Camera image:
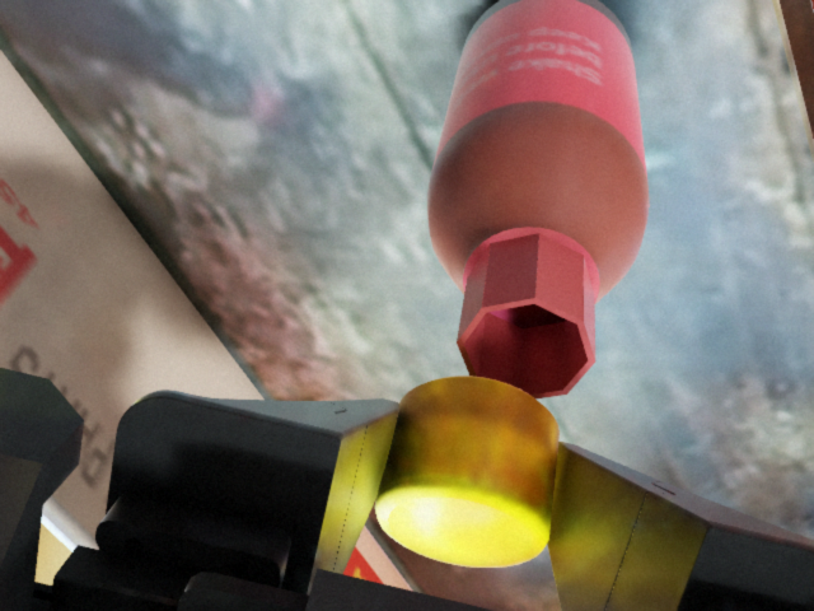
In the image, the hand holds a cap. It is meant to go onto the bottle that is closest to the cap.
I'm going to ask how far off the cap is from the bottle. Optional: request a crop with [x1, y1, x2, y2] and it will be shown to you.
[340, 210, 740, 610]
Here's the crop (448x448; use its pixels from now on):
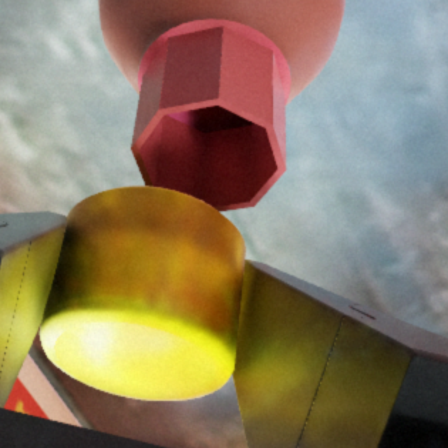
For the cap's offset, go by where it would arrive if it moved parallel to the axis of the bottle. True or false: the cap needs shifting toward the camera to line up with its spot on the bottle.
True
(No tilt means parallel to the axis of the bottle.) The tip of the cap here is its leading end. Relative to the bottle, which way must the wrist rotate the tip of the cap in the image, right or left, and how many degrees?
Left, 2.5 degrees
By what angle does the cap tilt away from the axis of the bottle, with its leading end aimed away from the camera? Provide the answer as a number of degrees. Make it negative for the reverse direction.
-12.2
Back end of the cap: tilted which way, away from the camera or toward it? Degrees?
Away from the camera, 12.2°
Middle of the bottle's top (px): (208, 159)
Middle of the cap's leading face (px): (155, 233)
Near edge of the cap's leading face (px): (157, 182)
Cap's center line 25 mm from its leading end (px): (135, 354)
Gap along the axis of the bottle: 8.0 mm
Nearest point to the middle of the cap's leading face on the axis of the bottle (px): (205, 189)
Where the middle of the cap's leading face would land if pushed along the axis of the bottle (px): (159, 203)
